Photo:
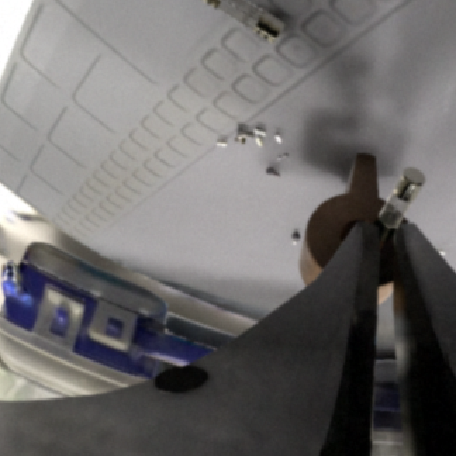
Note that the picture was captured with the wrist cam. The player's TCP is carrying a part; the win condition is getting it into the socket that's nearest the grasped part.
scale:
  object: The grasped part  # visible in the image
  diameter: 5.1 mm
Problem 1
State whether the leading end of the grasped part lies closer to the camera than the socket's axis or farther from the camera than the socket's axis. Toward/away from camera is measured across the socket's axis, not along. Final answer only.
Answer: closer
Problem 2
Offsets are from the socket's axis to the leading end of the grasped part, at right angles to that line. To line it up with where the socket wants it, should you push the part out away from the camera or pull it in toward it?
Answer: Push out
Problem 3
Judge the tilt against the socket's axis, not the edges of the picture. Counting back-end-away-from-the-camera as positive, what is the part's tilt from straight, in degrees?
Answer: 12 degrees
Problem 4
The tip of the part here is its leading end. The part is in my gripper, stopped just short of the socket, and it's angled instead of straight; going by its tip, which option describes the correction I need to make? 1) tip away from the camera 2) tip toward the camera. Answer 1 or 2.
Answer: 1
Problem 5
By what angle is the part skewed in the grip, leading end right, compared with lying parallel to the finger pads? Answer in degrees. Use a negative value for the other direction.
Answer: -18
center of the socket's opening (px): (361, 238)
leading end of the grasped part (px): (381, 232)
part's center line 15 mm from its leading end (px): (406, 189)
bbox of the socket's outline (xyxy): [340, 219, 383, 257]
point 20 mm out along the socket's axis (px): (381, 196)
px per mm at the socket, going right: 4.1
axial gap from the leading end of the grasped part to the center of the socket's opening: 11.1 mm
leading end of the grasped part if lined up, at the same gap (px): (371, 216)
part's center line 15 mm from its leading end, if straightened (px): (398, 198)
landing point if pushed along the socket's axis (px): (370, 253)
